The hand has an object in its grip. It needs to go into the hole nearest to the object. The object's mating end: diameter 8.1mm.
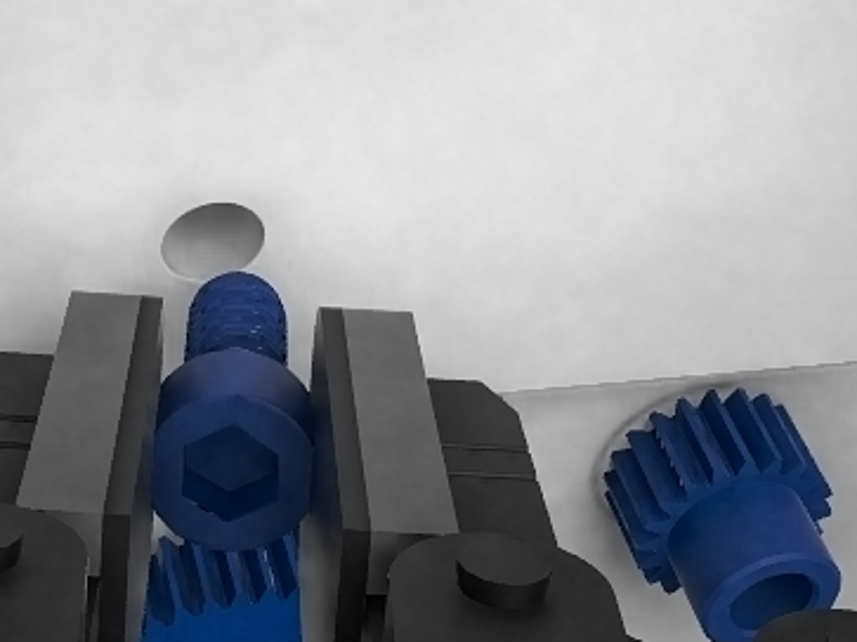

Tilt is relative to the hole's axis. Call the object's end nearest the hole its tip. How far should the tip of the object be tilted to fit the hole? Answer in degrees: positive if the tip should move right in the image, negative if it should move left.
-8°
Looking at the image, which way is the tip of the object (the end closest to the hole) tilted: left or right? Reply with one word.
right
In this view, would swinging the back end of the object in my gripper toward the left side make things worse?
Yes
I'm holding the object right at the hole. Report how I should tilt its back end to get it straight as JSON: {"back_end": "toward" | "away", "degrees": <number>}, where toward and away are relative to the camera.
{"back_end": "away", "degrees": 23}
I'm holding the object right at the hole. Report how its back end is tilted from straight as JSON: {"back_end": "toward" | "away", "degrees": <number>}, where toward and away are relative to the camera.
{"back_end": "toward", "degrees": 23}
